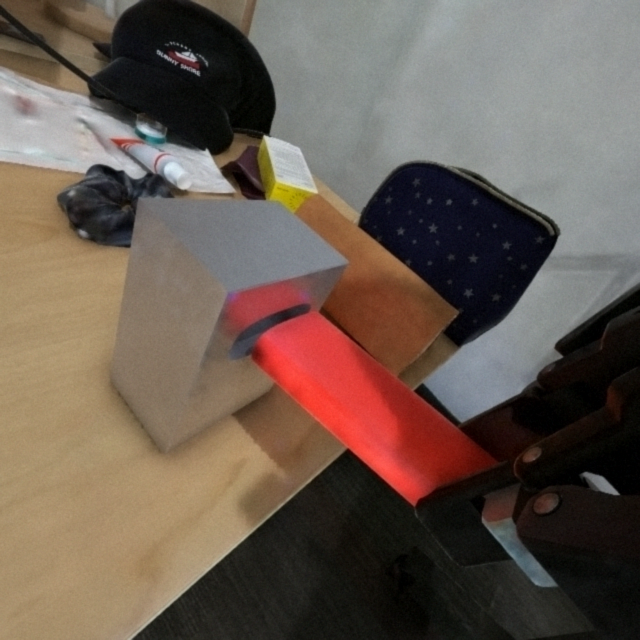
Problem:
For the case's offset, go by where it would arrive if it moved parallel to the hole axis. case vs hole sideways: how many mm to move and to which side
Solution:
3 mm, left
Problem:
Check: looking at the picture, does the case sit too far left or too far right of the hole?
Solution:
Too far right
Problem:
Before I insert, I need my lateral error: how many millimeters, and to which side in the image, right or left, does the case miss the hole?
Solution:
3 mm, right
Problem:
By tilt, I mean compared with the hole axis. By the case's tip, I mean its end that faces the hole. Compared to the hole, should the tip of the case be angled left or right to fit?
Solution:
Right.
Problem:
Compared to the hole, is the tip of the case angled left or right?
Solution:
Left.
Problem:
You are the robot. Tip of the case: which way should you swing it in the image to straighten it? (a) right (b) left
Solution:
a
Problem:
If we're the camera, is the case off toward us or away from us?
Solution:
away from us
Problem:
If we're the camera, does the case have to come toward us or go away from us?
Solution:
toward us
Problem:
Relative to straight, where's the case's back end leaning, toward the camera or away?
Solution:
It's leaning toward the camera.
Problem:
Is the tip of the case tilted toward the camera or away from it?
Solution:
away
